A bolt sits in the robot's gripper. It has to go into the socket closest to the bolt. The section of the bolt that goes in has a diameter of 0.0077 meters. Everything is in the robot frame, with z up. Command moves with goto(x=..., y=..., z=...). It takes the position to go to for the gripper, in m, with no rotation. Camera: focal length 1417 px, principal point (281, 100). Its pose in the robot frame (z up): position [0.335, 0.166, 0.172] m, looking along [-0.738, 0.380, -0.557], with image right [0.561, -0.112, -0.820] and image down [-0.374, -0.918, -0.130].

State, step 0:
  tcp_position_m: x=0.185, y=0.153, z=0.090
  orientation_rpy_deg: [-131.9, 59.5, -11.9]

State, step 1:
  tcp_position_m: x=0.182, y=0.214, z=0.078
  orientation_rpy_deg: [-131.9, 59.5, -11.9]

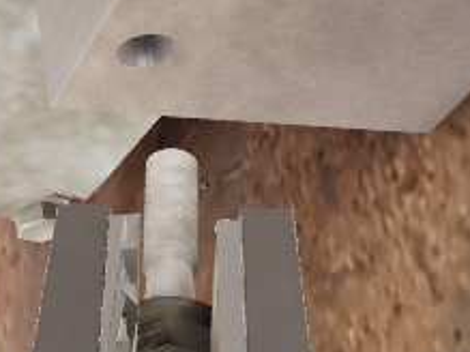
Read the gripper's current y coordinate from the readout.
0.214

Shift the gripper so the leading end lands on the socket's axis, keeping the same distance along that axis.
goto(x=0.181, y=0.214, z=0.079)
